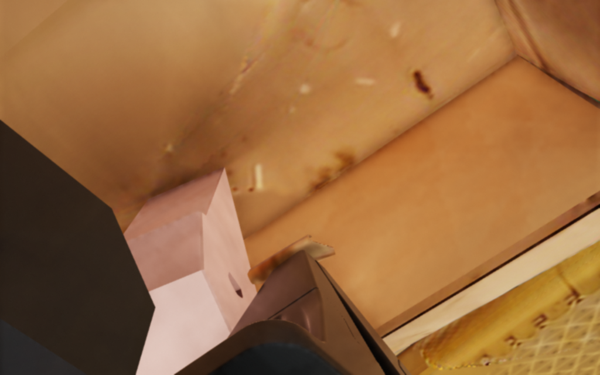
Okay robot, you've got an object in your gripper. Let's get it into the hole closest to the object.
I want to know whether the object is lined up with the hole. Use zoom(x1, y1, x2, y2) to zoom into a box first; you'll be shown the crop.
zoom(190, 180, 370, 360)
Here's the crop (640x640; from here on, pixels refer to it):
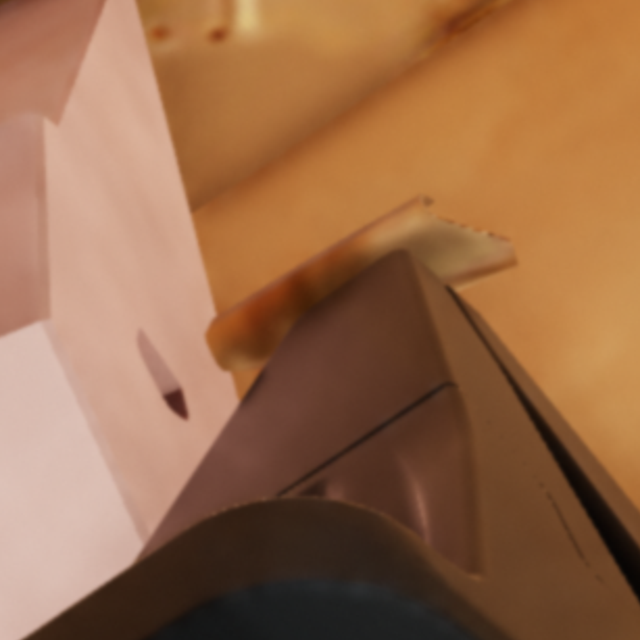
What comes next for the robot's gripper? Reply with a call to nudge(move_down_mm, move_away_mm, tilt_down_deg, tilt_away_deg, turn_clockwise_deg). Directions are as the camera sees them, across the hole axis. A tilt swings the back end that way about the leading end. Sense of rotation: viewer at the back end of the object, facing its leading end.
nudge(0.8, 0.1, 1, 6, 0)
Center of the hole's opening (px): (163, 379)
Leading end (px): (213, 347)
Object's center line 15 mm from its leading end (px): (394, 272)
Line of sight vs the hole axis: 75°
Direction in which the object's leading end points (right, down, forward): [-0.90, 0.40, 0.20]
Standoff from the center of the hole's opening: 4 mm
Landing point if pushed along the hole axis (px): (159, 369)
